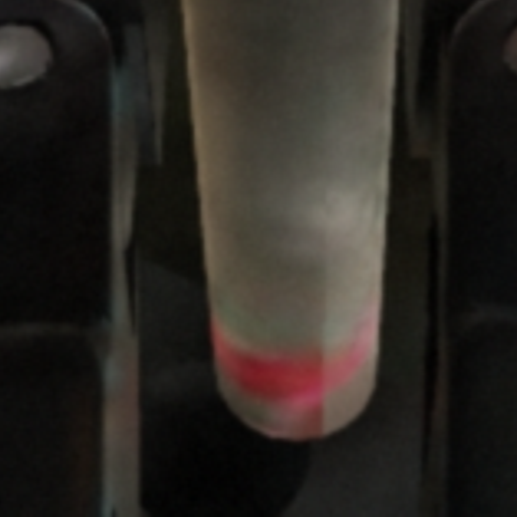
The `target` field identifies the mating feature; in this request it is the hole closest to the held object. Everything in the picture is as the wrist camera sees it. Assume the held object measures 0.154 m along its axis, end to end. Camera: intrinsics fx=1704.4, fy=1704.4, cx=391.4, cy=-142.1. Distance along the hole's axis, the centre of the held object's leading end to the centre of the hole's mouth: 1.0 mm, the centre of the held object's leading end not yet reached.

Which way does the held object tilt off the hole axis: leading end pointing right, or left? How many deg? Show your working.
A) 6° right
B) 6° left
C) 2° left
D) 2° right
Leading end at (296, 368)
50 mm back along its center line: (286, 100)
If it were straight, that would be at (341, 94)
The difference has a component of 53.6 px left
At about 9.99 px/mm, that's 53.6 / 9.99 = 5.4 mm
Its rear end leans asin(5.4 / 50) = 6° that way, so its leading end points right
Answer: A

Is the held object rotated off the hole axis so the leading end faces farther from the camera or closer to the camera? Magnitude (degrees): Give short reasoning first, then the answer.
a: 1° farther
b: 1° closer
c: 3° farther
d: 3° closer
If it were straight, the held object would be seen about 32° from end-on
It's seen about 31° from end-on
Its rear end leans 32 - 31 = 1° closer to the camera, so its leading end points farther from the camera
Answer: a

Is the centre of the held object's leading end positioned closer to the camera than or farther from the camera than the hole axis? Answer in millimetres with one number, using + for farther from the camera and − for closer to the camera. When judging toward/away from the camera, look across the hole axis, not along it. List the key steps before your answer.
Leading end at (296, 368), hole at (213, 445)
Gap along the axis ≈ 1.0 mm
Pushed straight in, it lands at (295, 372)
Its miss has a component of 82.4 px farther from the camera
Scale that way ≈ 7.7 px/mm
Offset = 82.4 / 7.7 = 10.7 mm
Answer: 10.7

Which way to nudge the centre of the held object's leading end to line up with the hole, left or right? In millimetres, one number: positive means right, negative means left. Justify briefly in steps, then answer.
Leading end at (296, 368), hole at (213, 445)
Gap along the axis ≈ 1.0 mm
Pushed straight in, it lands at (295, 372)
Its miss has a component of 71.5 px right
Scale that way ≈ 8.52 px/mm
Offset = 71.5 / 8.52 = 8.4 mm
Answer: -8.4

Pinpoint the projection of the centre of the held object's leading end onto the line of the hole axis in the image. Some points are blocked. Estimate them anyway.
(213, 440)

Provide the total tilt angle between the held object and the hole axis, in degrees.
6
